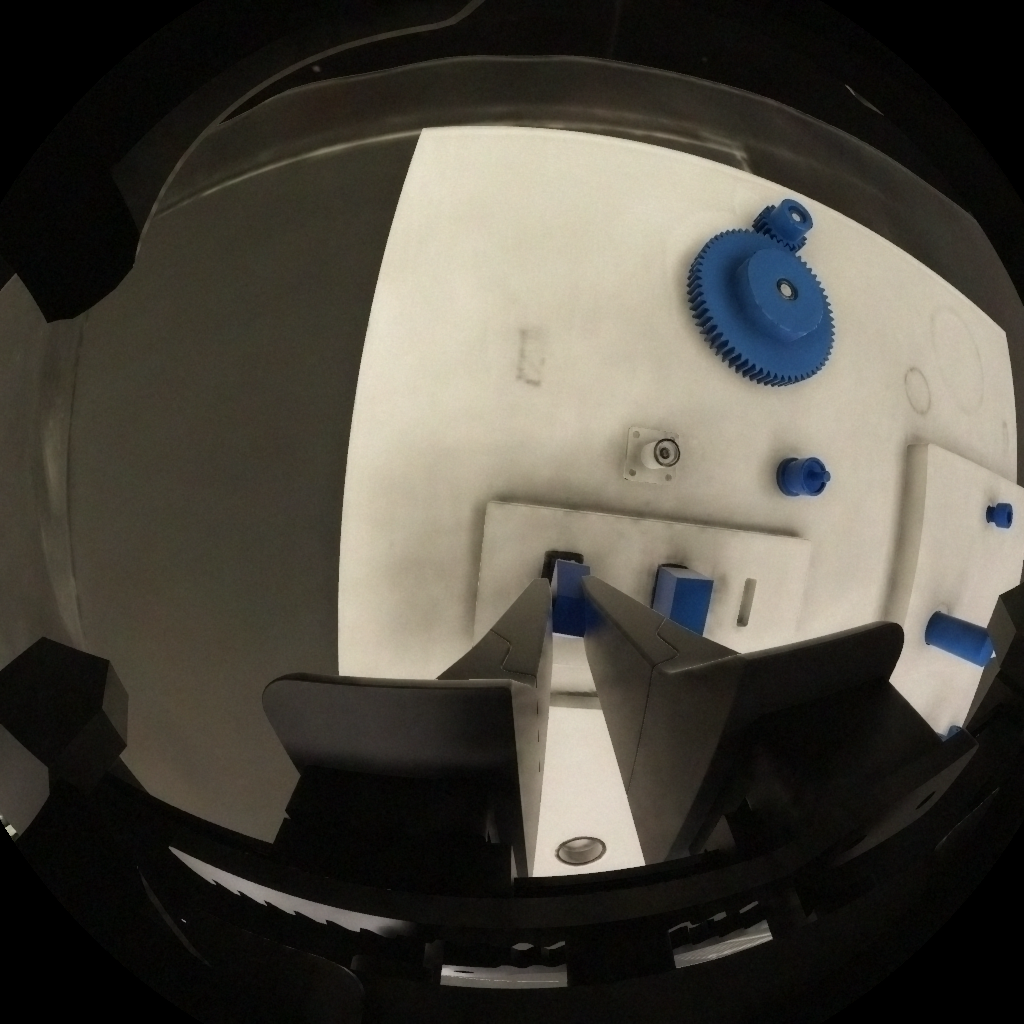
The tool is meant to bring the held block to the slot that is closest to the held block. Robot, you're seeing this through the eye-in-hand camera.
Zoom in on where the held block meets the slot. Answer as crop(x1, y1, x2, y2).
crop(520, 530, 620, 630)
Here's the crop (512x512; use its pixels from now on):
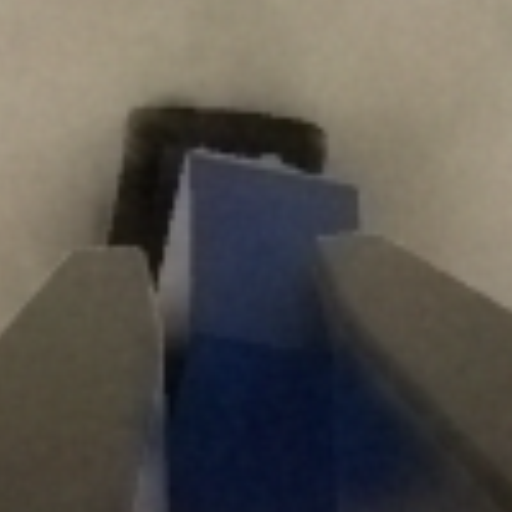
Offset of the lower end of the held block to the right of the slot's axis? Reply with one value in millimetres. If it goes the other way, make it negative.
0.6
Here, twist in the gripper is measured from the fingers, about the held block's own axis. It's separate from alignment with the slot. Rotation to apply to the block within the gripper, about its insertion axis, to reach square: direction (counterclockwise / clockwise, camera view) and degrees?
counterclockwise, 14°
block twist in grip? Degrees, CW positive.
+14°
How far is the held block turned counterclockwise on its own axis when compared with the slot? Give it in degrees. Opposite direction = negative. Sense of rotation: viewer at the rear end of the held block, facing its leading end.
-5
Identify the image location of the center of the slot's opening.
(202, 307)
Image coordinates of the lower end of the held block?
(213, 306)
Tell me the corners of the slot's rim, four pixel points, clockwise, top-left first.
(161, 142), (286, 155), (241, 465), (119, 453)
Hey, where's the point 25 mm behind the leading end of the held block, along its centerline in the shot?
(257, 433)
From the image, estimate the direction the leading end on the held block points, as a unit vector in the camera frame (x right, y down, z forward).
[0.03, -0.06, 1.00]
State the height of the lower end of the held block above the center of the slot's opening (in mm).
0.3 mm
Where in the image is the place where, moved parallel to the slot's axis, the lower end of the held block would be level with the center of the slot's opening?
(213, 305)
